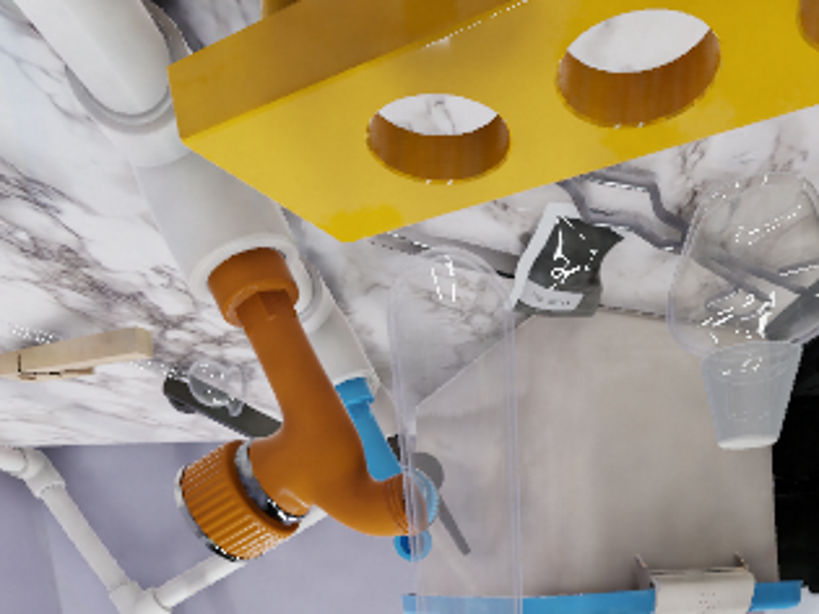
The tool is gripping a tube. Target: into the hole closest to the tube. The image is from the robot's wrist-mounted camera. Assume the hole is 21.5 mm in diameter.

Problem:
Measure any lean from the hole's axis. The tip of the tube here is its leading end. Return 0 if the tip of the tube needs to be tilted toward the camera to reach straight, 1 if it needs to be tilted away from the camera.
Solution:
1

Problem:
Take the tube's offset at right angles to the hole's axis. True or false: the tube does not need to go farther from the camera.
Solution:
False

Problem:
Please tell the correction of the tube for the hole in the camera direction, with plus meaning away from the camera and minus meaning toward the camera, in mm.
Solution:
+10.4 mm

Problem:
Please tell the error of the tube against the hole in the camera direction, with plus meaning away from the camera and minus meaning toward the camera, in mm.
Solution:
-10.4 mm
